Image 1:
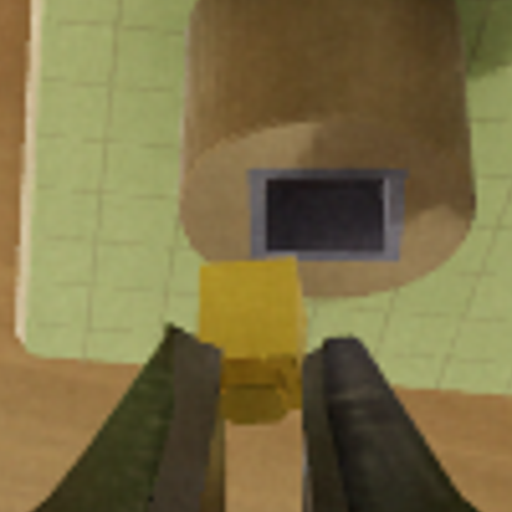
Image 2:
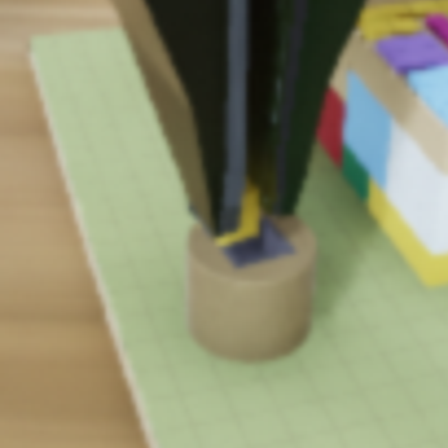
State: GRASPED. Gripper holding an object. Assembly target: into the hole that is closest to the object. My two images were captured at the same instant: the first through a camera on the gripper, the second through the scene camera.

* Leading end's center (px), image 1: [253, 289]
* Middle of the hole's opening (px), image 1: [326, 216]
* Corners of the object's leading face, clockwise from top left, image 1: [199, 264], [294, 257], [305, 313], [213, 319]
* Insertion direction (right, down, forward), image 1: [0.03, -0.77, 0.63]
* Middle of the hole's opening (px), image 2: [252, 241]
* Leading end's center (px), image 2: [228, 229]
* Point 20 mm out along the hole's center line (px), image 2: [256, 153]
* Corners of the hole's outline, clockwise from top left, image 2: [216, 232], [264, 220], [288, 250], [239, 263]
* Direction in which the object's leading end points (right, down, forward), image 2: [-0.06, 0.93, 0.35]
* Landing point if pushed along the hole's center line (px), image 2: [227, 255]
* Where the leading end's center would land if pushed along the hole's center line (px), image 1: [254, 230]
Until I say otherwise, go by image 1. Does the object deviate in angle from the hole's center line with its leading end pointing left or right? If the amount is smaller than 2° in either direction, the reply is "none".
none
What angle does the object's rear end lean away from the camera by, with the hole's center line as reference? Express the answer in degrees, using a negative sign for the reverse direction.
-1
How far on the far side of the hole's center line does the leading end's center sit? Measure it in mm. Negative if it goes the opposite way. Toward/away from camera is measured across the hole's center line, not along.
+2
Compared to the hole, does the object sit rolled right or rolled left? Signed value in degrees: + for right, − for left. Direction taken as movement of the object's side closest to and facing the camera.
-7
